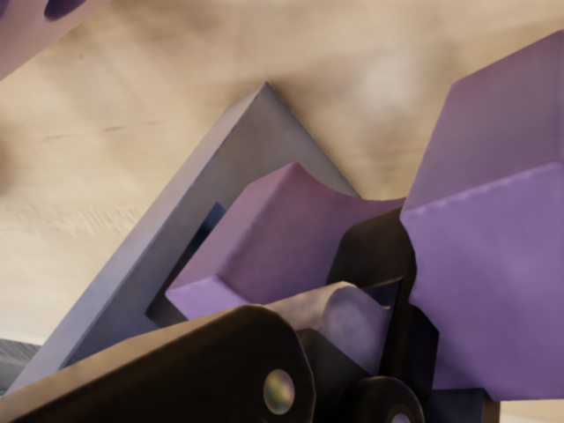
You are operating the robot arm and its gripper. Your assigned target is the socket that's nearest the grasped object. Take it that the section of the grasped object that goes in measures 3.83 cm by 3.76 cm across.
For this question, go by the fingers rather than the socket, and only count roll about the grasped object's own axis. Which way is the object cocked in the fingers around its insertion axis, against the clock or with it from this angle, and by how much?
With the clock, 5°
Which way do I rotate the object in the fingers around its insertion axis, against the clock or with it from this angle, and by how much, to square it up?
Against the clock, 5°
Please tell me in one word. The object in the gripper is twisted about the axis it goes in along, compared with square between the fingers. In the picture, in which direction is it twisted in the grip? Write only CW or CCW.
CW
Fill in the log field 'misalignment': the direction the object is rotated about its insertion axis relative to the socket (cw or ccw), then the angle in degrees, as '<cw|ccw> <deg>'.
cw 5
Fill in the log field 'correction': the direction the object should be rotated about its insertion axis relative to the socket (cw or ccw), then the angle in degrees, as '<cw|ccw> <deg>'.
ccw 5
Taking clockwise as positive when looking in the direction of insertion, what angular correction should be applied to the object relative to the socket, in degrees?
-5°
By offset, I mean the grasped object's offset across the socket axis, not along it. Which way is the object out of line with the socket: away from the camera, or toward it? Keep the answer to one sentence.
It is out of line toward the camera.
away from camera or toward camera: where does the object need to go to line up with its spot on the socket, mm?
away from camera, 5.8 mm
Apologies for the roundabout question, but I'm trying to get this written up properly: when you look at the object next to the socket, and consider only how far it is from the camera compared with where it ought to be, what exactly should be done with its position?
Move it farther from the camera
